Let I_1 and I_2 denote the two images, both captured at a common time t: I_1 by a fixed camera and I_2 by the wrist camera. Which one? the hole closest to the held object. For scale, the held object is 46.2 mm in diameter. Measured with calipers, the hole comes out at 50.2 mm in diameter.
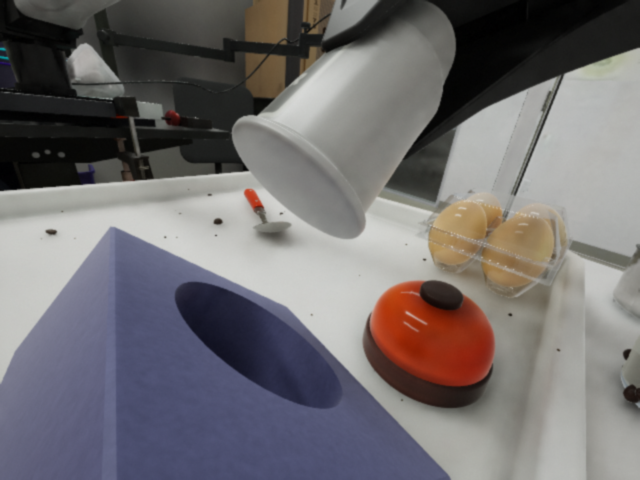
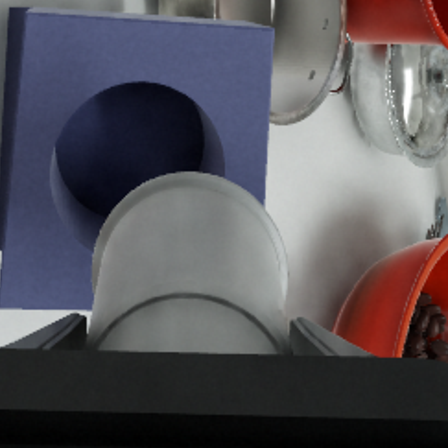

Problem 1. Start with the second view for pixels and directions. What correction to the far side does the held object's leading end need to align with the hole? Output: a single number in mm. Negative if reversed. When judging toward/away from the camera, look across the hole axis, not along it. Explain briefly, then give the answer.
The second view: leading end at (189, 269), hole at (138, 171)
The first view: leading end at (293, 190), hole at (264, 335)
Let g be the gap along the axis, d the offset away from the second view's camera, and s the offset to the right in the second view
s ≈ 4.5 mm
In the second view it looks 24.6 mm out along the axis: 0.25 g + 0.97 d - 0.04 s = 24.6
In the first view it looks 36.5 mm out along the axis: 0.96 g + 0.12 d - 0.27 s = 36.5
Solving: g = 37.3 mm, d = 15.9 mm
So: -15.9

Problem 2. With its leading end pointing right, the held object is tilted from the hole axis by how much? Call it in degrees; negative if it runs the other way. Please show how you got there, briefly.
Leading end at (189, 269)
30 mm back along its center line: (188, 337)
If it were straight, that would be at (210, 326)
The difference has a component of 25.1 px left
At about 5.14 px/mm, that's 25.1 / 5.14 = 4.9 mm
Its tail end leans asin(4.9 / 30) = 9° that way, so its leading end points right
So: 9

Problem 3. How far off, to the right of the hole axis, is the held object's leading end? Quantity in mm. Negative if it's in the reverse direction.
4.5

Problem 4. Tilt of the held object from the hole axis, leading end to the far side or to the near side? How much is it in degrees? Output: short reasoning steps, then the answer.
Leading end at (189, 269)
30 mm back along its center line: (188, 337)
If it were straight, that would be at (210, 326)
The difference has a component of 2.5 px to the far side
At about 5.24 px/mm, that's 2.5 / 5.24 = 0.5 mm
Its tail end leans asin(0.5 / 30) = 1° that way, so its leading end points to the near side
So: 1 degree to the near side

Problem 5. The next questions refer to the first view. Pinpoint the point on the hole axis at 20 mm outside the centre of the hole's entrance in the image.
(306, 273)

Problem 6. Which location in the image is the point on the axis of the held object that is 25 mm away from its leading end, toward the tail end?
(343, 132)

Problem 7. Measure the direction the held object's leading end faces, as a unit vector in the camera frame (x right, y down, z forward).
[-0.59, 0.77, -0.23]

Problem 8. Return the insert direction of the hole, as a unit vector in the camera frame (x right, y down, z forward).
[-0.56, 0.82, -0.08]

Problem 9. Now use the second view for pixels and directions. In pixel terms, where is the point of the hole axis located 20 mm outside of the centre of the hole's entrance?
(144, 190)

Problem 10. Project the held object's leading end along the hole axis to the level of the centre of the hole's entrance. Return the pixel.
(171, 219)

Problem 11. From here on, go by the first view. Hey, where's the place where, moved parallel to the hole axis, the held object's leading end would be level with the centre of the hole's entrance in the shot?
(217, 298)

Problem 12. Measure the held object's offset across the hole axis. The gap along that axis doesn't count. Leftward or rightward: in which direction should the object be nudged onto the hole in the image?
Rightward

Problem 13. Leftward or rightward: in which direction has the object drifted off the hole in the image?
Leftward

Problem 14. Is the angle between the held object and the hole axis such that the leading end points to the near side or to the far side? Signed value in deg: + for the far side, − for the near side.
-9
